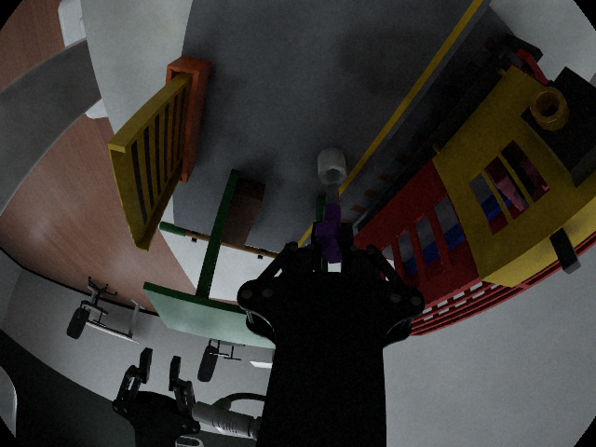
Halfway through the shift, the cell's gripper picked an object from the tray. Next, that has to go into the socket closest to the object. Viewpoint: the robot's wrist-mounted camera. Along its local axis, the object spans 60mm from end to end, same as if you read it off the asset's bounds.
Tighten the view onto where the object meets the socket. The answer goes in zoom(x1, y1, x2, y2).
zoom(280, 150, 380, 250)
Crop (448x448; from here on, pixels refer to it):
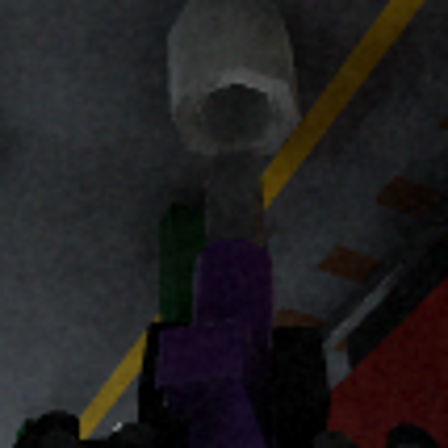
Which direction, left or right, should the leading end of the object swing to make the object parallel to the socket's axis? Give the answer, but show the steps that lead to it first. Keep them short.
Leading end at (236, 161)
50 mm back along its center line: (231, 394)
If it were straight, that would be at (252, 397)
The difference has a component of 20.8 px left
At about 6.73 px/mm, that's 20.8 / 6.73 = 3.1 mm
Its back end leans asin(3.1 / 50) = 4° that way, so its leading end points right
So: Left
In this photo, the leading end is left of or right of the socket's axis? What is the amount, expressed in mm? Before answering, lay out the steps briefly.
Leading end at (236, 161), socket at (236, 117)
Gap along the axis ≈ 8.1 mm
Pushed straight in, it lands at (234, 130)
Its miss has a component of 3.7 px left
Scale that way ≈ 5.51 px/mm
Offset = 3.7 / 5.51 = 0.7 mm
So: 0.7 mm left
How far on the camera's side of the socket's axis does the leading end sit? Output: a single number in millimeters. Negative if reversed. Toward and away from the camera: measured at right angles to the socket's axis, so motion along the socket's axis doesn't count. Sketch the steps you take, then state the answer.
Leading end at (236, 161), socket at (236, 117)
Gap along the axis ≈ 8.1 mm
Pushed straight in, it lands at (234, 130)
Its miss has a component of 13.2 px away from the camera
Scale that way ≈ 4.08 px/mm
Offset = 13.2 / 4.08 = 3.2 mm
So: -3.2
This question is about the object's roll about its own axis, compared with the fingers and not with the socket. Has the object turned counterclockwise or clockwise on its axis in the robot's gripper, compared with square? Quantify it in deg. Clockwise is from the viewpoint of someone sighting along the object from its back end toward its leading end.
Unclear from this view: somewhere between 0° and 30° counterclockwise. I'd look again from closer, or from another side.
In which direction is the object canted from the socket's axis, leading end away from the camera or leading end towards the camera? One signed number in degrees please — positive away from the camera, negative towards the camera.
+1
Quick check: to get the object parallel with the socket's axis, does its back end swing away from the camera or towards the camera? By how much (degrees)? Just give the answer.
1° away
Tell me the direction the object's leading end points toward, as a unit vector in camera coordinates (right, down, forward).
[0.11, -0.79, 0.61]
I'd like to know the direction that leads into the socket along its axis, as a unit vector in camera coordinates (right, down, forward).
[0.04, -0.80, 0.60]
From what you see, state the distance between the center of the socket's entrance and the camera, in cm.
20.0 cm
